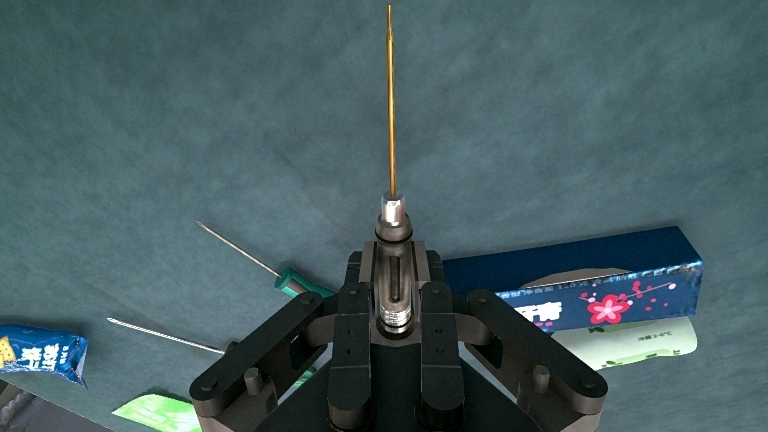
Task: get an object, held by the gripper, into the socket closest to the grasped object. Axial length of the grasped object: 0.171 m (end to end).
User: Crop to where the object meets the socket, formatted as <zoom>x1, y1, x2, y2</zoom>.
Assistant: <zoom>350, 240, 470, 360</zoom>
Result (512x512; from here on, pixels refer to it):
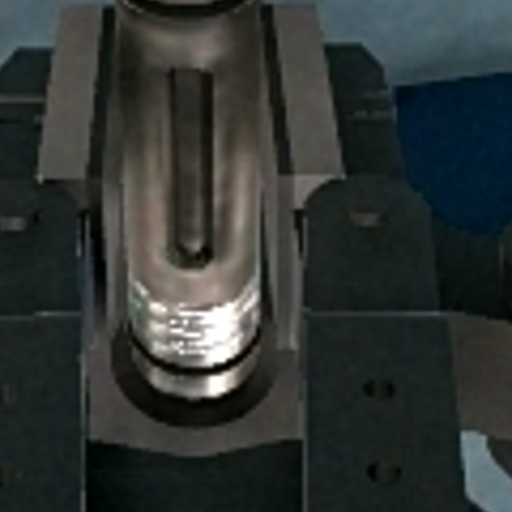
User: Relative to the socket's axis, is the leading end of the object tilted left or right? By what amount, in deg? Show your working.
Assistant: Leading end at [195, 352]
50 mm back along its center line: [189, 85]
If it were straight, that would be at [189, 101]
The difference has a component of 0.9 px right
At about 8.31 px/mm, that's 0.9 / 8.31 = 0.1 mm
Its rear end leans asin(0.1 / 50) = 0° that way
=> 0°
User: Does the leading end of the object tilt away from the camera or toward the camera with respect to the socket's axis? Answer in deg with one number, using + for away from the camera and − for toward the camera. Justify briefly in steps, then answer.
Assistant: If it were straight, the object would be seen about 36° from end-on
It's seen about 39° from end-on
Its rear end leans 39 - 36 = 3° away from the camera, so its leading end points toward the camera
=> -3
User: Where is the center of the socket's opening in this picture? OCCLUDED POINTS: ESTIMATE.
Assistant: [195, 353]
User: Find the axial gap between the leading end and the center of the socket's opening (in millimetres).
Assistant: 1.1
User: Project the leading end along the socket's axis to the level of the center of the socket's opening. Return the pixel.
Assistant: [195, 357]
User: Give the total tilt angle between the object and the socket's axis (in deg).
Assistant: 3
